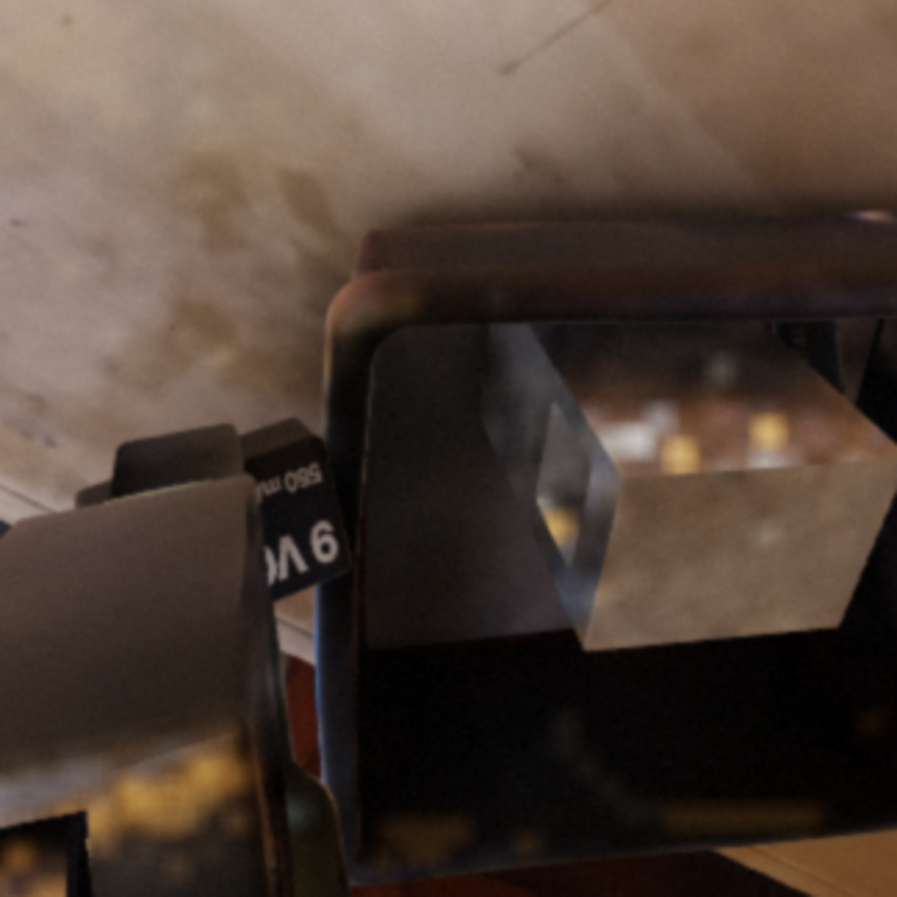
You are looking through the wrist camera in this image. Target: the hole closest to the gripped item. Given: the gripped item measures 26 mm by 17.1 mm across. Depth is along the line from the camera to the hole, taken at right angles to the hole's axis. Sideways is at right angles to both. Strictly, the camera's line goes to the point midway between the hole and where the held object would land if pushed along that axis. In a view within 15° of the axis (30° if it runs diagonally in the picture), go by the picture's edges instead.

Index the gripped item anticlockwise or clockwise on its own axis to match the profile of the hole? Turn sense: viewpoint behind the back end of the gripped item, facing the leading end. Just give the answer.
clockwise

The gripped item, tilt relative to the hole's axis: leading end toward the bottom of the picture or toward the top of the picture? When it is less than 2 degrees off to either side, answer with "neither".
up

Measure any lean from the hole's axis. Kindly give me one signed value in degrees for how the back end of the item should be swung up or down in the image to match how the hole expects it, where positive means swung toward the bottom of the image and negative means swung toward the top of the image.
-15°

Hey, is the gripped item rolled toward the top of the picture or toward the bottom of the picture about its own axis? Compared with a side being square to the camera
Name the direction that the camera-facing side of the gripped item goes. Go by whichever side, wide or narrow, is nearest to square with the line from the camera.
down

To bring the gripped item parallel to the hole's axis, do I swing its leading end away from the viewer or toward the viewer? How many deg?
toward, 7 degrees

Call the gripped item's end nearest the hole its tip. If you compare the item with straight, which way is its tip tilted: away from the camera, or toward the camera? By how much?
Away from the camera, 7 degrees

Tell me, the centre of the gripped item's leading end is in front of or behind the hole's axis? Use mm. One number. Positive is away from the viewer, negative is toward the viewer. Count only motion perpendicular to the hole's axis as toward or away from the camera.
1.8

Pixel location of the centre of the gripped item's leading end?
(326, 488)

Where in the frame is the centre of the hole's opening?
(561, 483)

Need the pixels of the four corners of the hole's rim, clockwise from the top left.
(553, 397), (593, 464), (570, 572), (535, 498)

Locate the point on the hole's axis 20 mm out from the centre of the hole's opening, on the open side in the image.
(462, 490)

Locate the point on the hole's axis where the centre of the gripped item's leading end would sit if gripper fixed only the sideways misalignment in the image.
(327, 500)

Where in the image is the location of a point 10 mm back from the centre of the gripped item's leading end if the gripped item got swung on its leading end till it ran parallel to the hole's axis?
(274, 492)

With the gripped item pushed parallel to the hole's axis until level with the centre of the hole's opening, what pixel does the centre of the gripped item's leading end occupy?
(556, 472)

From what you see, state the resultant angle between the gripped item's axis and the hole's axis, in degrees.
16 degrees
